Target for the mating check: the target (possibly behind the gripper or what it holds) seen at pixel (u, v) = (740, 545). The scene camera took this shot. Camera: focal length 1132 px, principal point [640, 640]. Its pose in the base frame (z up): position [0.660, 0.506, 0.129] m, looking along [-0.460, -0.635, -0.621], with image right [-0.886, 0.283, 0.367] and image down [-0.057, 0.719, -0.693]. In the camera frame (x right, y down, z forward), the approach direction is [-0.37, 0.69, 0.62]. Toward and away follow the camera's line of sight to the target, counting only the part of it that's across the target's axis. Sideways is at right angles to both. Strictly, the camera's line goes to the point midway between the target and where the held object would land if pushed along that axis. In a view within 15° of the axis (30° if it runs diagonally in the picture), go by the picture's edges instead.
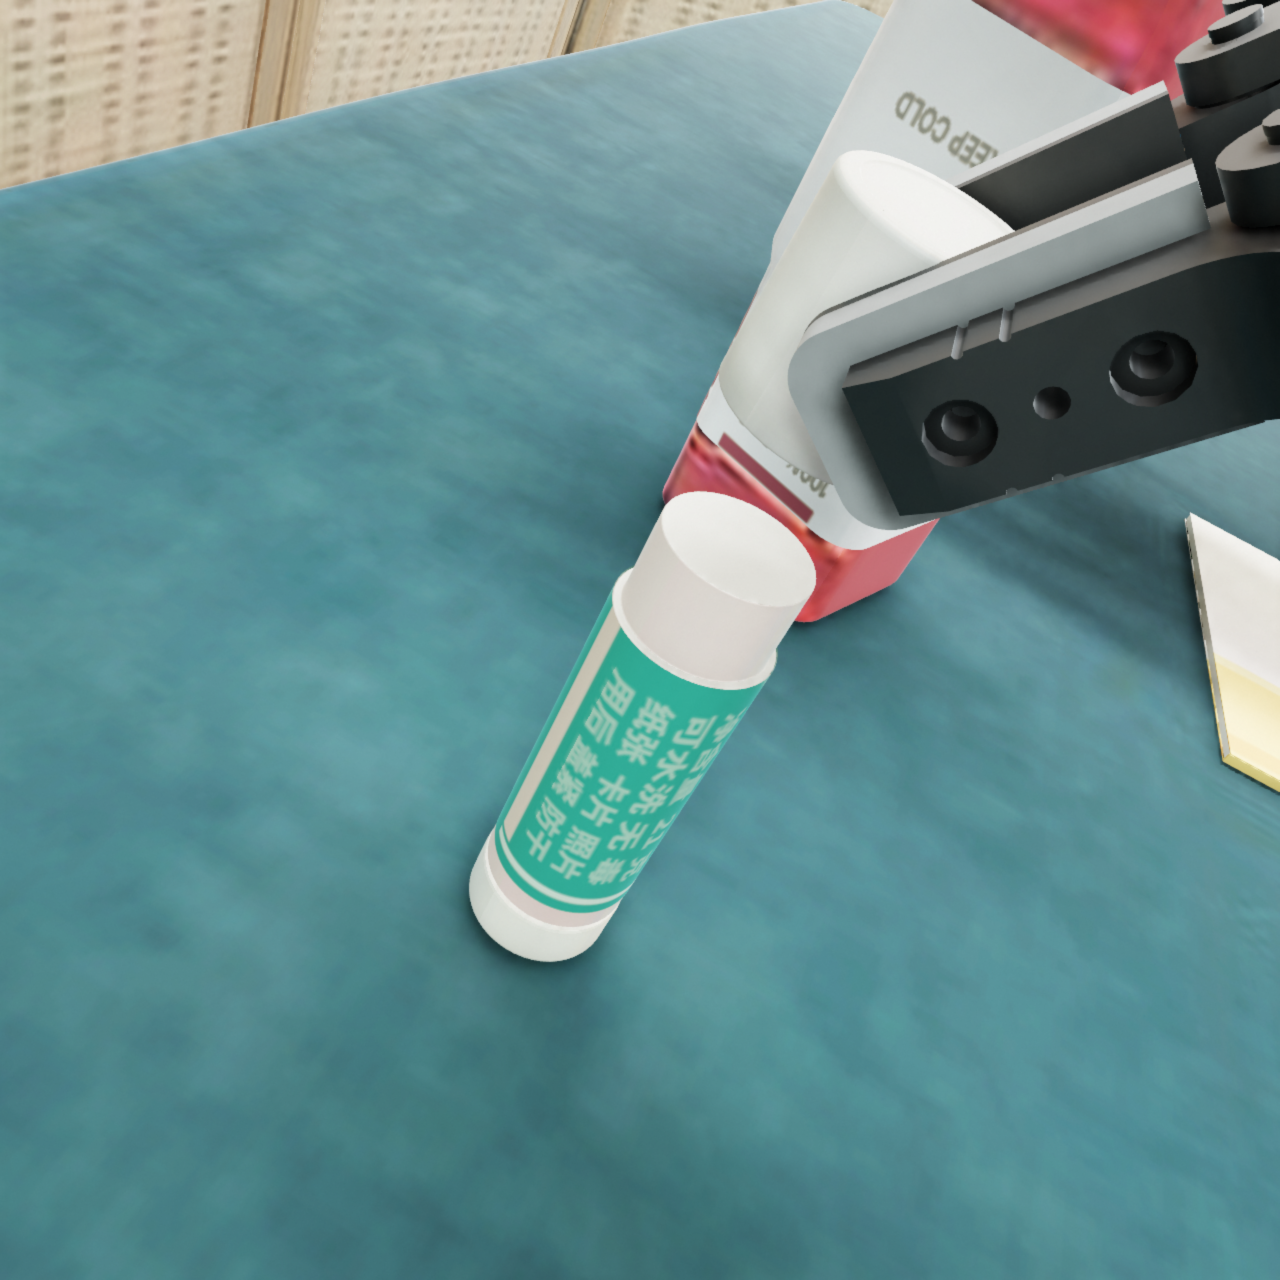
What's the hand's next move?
Swing the held cap's rear end 3° left, pivoting on its lower end. Move the held cap 2.9 mm to the far side. Then slide it straight on.
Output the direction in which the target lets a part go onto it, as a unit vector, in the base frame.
[0.00, 0.00, -1.00]
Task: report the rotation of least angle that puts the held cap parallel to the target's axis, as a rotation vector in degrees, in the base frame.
[3, 2, 0]
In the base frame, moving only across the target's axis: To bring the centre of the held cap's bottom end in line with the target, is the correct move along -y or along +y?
-y
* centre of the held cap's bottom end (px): [815, 419]
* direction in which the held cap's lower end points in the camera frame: [-0.41, 0.65, 0.63]
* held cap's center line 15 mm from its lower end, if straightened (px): [880, 304]
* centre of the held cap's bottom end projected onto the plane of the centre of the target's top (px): [736, 557]
